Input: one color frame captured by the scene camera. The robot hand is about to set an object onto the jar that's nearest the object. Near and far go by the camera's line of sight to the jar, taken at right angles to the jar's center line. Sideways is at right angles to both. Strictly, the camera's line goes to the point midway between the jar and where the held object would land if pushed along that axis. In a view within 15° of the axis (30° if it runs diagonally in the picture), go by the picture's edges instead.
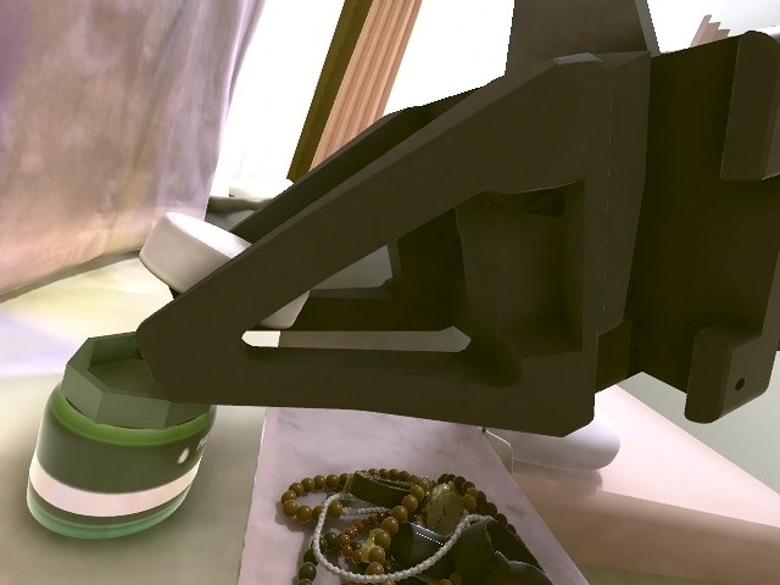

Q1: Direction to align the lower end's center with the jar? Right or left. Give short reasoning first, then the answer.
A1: Lower end at [222, 289], jar at [153, 361]
Gap along the axis ≈ 16.9 mm
Pushed straight on, it lands at [200, 360]
Its miss has a component of 45.3 px right
Scale that way ≈ 5.36 px/mm
Offset = 45.3 / 5.36 = 8.5 mm
Answer: Left
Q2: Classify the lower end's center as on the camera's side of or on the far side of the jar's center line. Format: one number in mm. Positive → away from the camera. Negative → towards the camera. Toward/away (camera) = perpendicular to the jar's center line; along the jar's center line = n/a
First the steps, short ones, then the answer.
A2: Lower end at [222, 289], jar at [153, 361]
Gap along the axis ≈ 16.9 mm
Pushed straight on, it lands at [200, 360]
Its miss has a component of 8.6 px away from the camera
Scale that way ≈ 2.42 px/mm
Offset = 8.6 / 2.42 = 3.6 mm
Answer: 3.6
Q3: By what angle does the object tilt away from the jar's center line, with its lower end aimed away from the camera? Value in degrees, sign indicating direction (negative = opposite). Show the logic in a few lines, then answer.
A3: Lower end at [222, 289]
10 mm back along its center line: [245, 248]
If it were straight, that would be at [236, 245]
The difference has a component of 0.4 px away from the camera
At about 1.07 px/mm, that's 0.4 / 1.07 = 0.4 mm
Its tail end leans asin(0.4 / 10) = 2° that way, so its lower end points towards the camera
Answer: -2
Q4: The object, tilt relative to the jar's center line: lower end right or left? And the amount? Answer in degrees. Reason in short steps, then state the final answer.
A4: Lower end at [222, 289]
10 mm back along its center line: [245, 248]
If it were straight, that would be at [236, 245]
The difference has a component of 9.3 px right
At about 5.25 px/mm, that's 9.3 / 5.25 = 1.8 mm
Its tail end leans asin(1.8 / 10) = 10° that way, so its lower end points left
Answer: 10° left
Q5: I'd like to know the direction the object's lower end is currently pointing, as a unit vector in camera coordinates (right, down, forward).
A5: [-0.50, 0.86, 0.08]
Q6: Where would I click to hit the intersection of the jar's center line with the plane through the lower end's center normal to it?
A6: [175, 284]
